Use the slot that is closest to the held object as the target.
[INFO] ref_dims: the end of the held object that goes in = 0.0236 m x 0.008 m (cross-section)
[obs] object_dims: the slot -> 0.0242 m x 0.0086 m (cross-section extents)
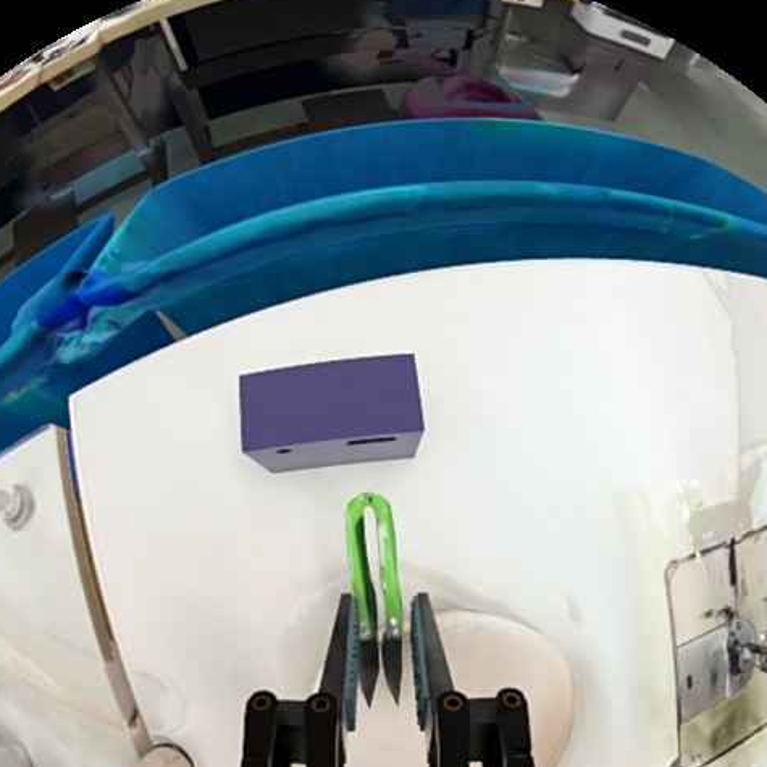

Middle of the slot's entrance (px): (371, 440)
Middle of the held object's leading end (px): (366, 492)
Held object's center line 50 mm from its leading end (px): (376, 598)
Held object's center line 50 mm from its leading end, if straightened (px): (376, 598)
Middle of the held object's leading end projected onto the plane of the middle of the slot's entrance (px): (360, 440)
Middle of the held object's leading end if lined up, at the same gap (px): (376, 492)
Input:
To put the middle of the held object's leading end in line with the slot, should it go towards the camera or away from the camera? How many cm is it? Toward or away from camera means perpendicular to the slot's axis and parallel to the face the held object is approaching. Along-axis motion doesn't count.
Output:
Hard to tell from this view: probably between 0.80 cm towards and 0.50 cm away. I'd look again from closer, or from another side.
